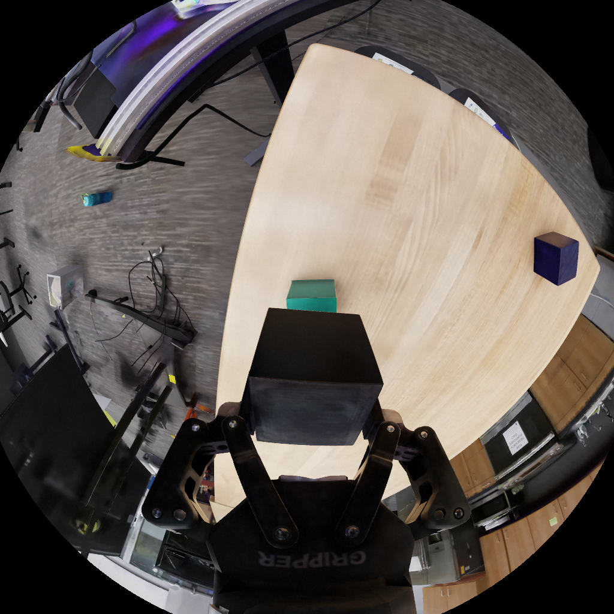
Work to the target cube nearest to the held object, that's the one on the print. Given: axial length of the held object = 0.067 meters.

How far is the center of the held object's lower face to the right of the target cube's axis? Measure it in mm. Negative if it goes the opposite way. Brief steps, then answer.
Leading end at (310, 346), target cube at (312, 320)
Gap along the axis ≈ 35.5 mm
Pushed straight on, it lands at (312, 323)
Its miss has a component of 0.4 px to the right
Scale that way ≈ 1.1 px/mm
Offset = 0.4 / 1.1 = 0.4 mm
Answer: 0.4
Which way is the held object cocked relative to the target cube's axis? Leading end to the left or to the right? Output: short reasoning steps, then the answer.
Leading end at (310, 346)
50 mm back along its center line: (310, 397)
If it were straight, that would be at (305, 396)
The difference has a component of 5.4 px to the right
At about 1.63 px/mm, that's 5.4 / 1.63 = 3.3 mm
Its back end leans asin(3.3 / 50) = 4° that way, so its leading end points to the left
Answer: Left
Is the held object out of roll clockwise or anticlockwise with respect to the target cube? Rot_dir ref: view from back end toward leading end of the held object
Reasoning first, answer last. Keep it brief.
Across its leading end, its midline runs from (268, 343) to (351, 349)
Matched to the target cube, that would run from (268, 348) to (352, 344)
So it's rolled about 8° clockwise
Answer: Clockwise
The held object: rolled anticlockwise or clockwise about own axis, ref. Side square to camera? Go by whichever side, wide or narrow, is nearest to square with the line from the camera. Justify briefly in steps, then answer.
Across its leading end, its midline runs from (268, 343) to (351, 349)
Square to the camera, that would run from (268, 347) to (352, 346)
So it's rolled about 6° clockwise
Answer: Clockwise
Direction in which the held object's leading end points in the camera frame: [0.00, -0.49, 0.87]
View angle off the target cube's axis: 31°
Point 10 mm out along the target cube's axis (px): (311, 326)
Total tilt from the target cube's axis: 4°
